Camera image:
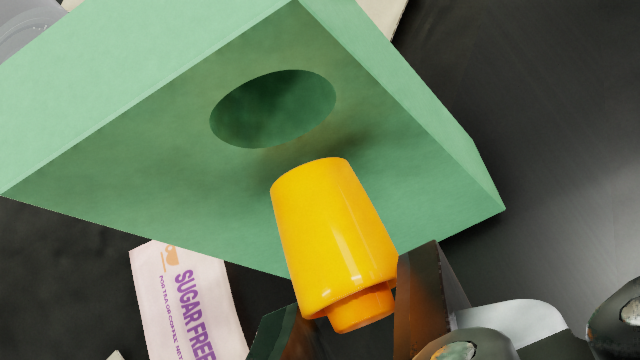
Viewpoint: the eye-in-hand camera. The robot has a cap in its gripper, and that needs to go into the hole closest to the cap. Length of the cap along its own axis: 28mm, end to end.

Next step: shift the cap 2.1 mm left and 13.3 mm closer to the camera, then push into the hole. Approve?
Not yet. Swing the cap's back end 3° left and 8° closer to the camera, pivoting on its leading end. Then make that move, and guide it straight in.
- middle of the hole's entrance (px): (274,111)
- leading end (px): (308,176)
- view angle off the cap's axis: 71°
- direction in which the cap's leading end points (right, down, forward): [-0.35, -0.88, 0.32]
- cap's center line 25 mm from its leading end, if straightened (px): (353,307)
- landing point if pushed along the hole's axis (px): (298,146)
